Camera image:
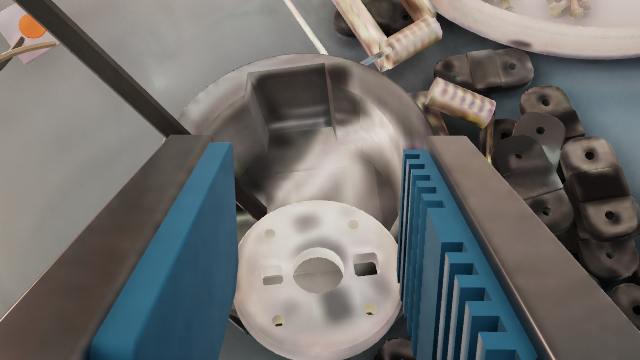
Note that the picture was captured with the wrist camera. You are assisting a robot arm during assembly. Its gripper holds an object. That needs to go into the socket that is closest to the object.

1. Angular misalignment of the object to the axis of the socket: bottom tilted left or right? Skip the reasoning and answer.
left
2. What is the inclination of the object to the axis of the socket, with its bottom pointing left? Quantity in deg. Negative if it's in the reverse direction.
9
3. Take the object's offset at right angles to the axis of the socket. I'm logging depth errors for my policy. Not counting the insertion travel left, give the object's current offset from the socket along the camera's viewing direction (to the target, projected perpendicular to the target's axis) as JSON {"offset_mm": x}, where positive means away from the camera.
{"offset_mm": -20.1}
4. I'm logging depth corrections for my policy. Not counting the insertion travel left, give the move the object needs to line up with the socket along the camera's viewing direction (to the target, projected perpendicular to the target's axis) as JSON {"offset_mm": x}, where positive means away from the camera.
{"offset_mm": 20.1}
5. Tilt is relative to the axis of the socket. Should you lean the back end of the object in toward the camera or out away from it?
toward
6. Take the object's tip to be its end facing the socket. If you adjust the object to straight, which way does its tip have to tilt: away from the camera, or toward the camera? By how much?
Away from the camera, 12 degrees
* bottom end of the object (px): (317, 279)
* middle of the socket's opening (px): (294, 174)
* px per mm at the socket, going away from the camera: 5.3
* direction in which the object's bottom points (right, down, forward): [0.00, 0.62, 0.79]
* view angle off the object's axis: 29°
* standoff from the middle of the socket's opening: 5.1 mm
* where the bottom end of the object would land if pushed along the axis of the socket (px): (320, 287)
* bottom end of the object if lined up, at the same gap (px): (290, 161)
